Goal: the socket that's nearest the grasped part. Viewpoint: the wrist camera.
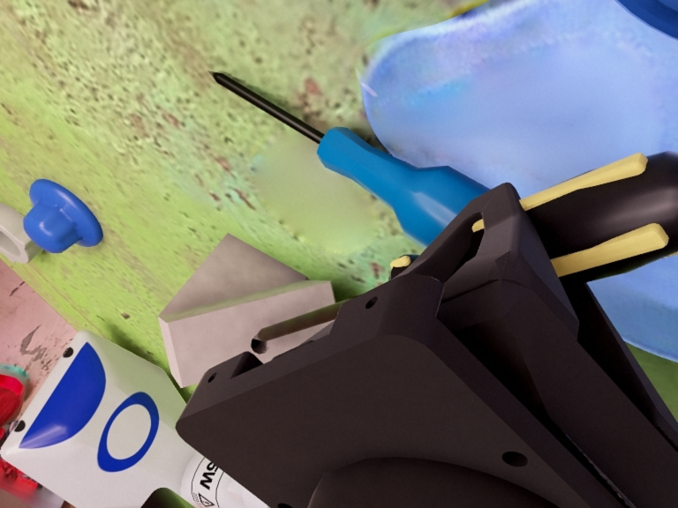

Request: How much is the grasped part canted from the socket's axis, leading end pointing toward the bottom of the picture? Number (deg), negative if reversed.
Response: 14
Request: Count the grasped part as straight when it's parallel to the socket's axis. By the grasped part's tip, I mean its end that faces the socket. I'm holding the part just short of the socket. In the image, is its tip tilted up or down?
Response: Down
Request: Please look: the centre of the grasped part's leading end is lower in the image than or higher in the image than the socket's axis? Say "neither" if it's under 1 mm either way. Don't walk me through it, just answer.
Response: Higher
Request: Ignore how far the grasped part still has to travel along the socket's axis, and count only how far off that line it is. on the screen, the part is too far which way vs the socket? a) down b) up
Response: b
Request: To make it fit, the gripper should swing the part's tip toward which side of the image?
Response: Right
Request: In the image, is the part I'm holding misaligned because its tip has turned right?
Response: No
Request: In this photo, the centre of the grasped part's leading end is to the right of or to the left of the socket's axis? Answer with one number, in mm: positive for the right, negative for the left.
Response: -4.7
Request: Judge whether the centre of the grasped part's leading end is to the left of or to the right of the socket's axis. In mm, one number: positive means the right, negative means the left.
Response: -4.7
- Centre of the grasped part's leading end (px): [252, 338]
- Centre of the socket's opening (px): [260, 344]
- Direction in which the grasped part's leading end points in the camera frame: [-0.62, 0.26, 0.74]
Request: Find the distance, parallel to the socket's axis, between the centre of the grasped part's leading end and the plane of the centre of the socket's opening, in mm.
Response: Unclear when looking along the axis: probably 0 to 14 mm. A side view would settle it.
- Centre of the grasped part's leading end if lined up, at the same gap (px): [263, 345]
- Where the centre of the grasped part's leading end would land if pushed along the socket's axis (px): [250, 337]
